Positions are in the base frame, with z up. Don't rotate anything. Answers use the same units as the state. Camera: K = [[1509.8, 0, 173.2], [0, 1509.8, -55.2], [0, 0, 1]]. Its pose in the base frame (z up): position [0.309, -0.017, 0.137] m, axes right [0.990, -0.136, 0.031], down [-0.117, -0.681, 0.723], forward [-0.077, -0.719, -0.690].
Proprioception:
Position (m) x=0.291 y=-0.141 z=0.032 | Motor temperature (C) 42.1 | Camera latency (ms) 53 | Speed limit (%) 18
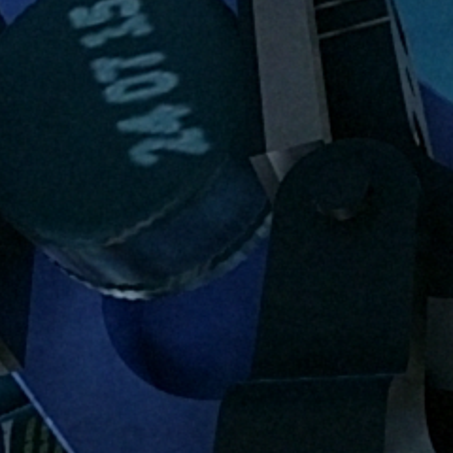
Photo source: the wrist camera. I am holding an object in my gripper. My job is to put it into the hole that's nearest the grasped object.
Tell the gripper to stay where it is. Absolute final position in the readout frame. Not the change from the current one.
x=0.291 y=-0.141 z=0.032
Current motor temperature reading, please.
42.1 C
